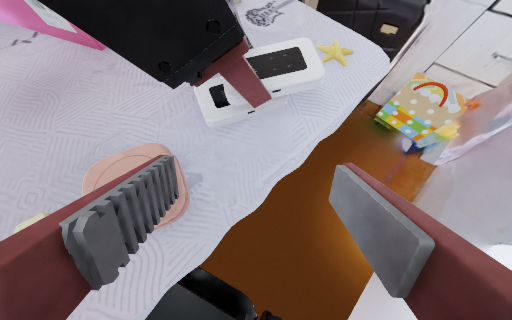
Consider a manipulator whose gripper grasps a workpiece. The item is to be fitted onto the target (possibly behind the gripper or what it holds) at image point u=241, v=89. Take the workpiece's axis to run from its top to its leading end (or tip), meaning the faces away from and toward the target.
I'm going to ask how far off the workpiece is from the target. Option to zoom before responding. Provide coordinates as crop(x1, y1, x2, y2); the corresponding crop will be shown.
crop(120, 10, 380, 270)
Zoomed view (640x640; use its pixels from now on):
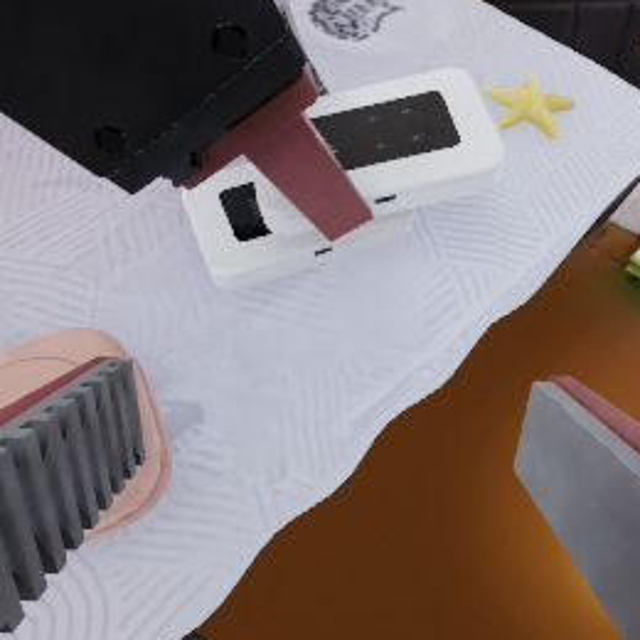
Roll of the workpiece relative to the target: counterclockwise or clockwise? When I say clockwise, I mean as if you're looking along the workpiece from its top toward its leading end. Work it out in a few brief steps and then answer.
Across its leading end, its midline runs from [260, 188] to [480, 138]
Matched to the target, that would run from [265, 205] to [470, 122]
So it's rolled about 12° clockwise
Answer: Clockwise
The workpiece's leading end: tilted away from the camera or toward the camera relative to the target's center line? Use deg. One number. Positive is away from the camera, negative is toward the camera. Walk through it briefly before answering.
If it were straight, the workpiece would be seen about 50° from end-on
It's seen about 47° from end-on
Its top leans 50 - 47 = 3° toward the camera, so its leading end points away from the camera
Answer: 3
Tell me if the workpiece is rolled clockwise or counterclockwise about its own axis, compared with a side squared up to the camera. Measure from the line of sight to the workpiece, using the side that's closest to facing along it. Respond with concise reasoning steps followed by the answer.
Across its leading end, its midline runs from [260, 188] to [480, 138]
Square to the camera, that would run from [259, 171] to [485, 154]
So it's rolled about 11° counterclockwise
Answer: Counterclockwise
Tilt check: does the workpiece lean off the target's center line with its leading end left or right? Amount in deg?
Right, 6°
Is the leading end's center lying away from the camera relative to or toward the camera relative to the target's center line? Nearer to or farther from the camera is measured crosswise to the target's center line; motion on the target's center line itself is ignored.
Away
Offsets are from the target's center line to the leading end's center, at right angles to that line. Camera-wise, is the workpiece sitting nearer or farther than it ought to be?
farther
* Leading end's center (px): [369, 163]
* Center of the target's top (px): [298, 195]
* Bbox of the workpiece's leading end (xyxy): [252, 92, 503, 241]
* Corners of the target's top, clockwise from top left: [177, 181], [368, 128], [422, 210], [212, 277]
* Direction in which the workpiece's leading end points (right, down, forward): [0.10, 0.36, 0.93]
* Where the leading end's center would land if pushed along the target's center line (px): [367, 186]
